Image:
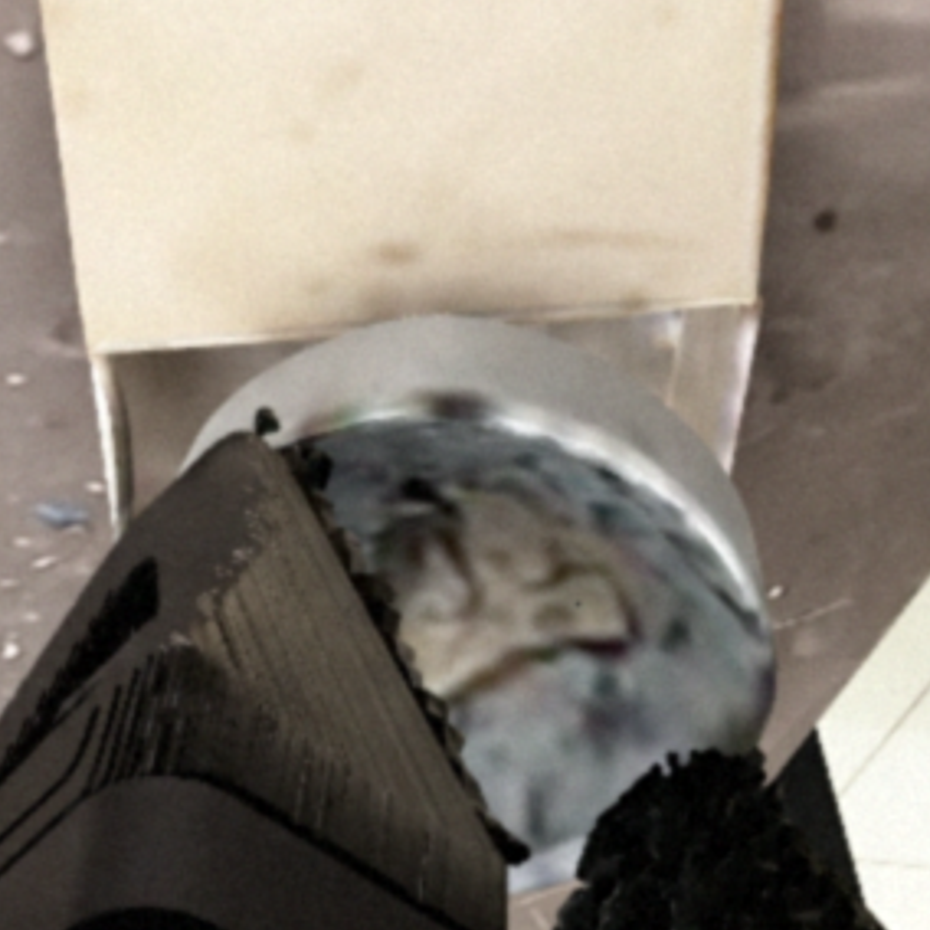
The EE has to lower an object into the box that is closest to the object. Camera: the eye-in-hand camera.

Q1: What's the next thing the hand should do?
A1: Swing the object's tail end 12 degrees right and 11 degrees away from the camera, pivoting on its leading end. Shift the object 3.8 mm left and 8.5 mm away from the camera. Then push it straight in.
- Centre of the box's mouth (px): [425, 535]
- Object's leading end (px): [476, 559]
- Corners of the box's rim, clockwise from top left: [106, 349], [743, 304], [678, 683], [150, 735]
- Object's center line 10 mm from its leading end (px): [465, 644]
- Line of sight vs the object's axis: 42 degrees
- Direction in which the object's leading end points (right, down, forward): [0.04, -0.71, 0.71]
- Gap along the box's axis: 10.2 mm
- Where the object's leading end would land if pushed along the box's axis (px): [458, 465]
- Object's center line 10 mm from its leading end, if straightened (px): [494, 657]
